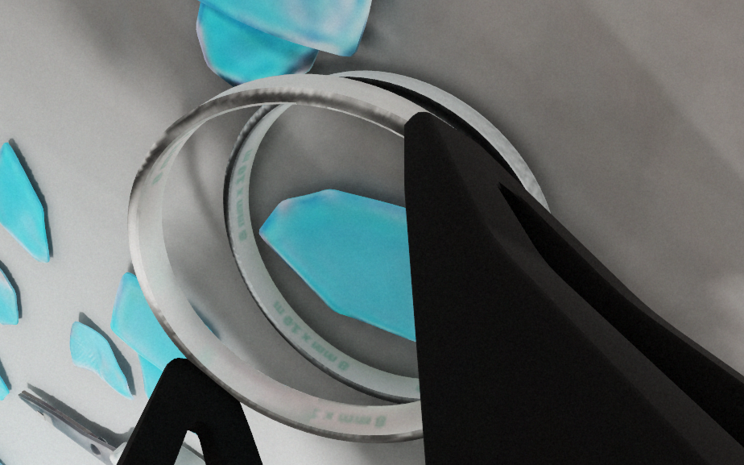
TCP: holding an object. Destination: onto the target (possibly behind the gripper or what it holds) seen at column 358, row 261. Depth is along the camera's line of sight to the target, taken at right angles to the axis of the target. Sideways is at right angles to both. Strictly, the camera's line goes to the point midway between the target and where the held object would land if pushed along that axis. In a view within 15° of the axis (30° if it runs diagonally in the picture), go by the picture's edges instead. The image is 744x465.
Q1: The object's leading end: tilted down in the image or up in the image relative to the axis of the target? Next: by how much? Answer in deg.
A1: 12 degrees up
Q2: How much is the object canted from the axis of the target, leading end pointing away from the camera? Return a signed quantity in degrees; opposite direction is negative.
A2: 6
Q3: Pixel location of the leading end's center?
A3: (323, 273)
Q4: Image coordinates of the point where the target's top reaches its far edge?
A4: (278, 335)
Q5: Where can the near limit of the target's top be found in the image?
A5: (489, 141)
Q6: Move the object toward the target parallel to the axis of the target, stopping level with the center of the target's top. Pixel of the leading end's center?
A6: (347, 251)
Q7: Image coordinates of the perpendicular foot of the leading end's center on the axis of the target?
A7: (334, 284)
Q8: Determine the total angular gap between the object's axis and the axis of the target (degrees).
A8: 14
